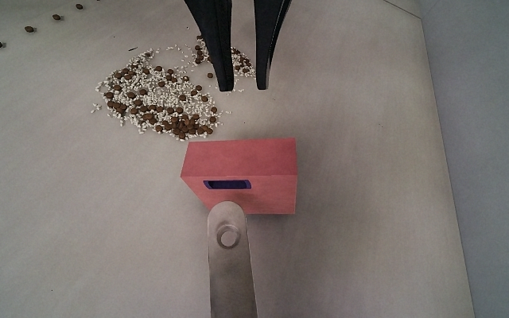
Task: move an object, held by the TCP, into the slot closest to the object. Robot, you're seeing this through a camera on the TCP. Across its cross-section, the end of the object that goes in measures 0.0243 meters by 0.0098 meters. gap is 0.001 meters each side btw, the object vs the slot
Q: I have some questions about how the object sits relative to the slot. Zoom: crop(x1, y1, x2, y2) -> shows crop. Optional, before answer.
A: crop(80, 118, 280, 318)
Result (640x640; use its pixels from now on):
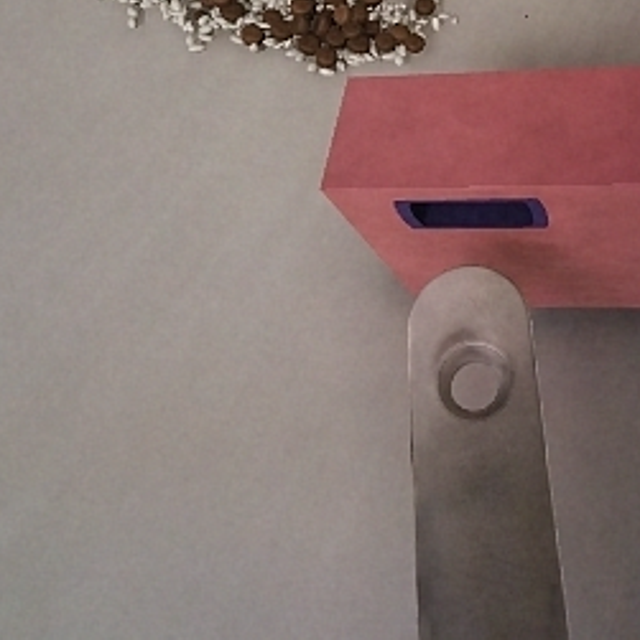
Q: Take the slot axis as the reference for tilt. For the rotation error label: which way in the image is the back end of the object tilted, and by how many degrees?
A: Right, 11°
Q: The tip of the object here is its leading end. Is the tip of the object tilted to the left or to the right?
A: The tip is tilted to the left.
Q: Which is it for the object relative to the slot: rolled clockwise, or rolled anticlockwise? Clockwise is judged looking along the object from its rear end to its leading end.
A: clockwise
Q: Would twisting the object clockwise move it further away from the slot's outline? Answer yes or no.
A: Yes
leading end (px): (465, 270)
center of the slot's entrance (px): (472, 214)
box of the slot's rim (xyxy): [405, 201, 536, 226]
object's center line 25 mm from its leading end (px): (475, 394)
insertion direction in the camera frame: [0.05, -0.85, 0.53]
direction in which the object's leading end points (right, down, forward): [-0.14, -0.84, 0.52]
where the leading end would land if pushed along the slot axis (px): (472, 214)
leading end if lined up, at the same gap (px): (465, 270)
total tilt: 11°
